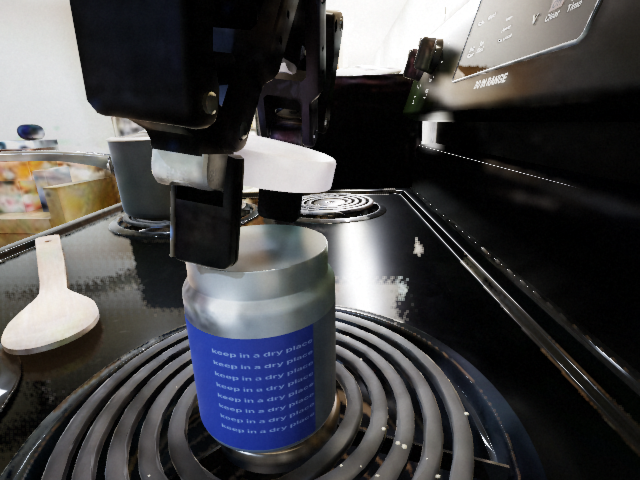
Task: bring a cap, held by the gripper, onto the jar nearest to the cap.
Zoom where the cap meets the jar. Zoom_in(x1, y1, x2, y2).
zoom_in(160, 90, 400, 330)
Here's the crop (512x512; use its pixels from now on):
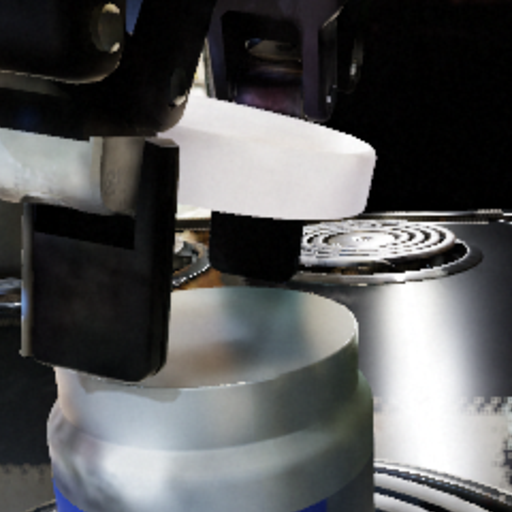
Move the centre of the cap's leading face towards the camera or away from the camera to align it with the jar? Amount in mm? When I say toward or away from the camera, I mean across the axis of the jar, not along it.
6.7 mm towards
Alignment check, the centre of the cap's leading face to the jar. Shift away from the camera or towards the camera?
Towards
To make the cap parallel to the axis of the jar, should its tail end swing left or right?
Left
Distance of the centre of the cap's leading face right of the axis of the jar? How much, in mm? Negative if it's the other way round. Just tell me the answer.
0.4
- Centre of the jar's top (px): (209, 326)
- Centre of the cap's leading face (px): (197, 171)
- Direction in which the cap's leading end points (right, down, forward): [-0.21, 0.93, 0.31]
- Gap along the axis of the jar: 29.1 mm
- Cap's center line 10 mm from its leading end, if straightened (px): (192, 117)
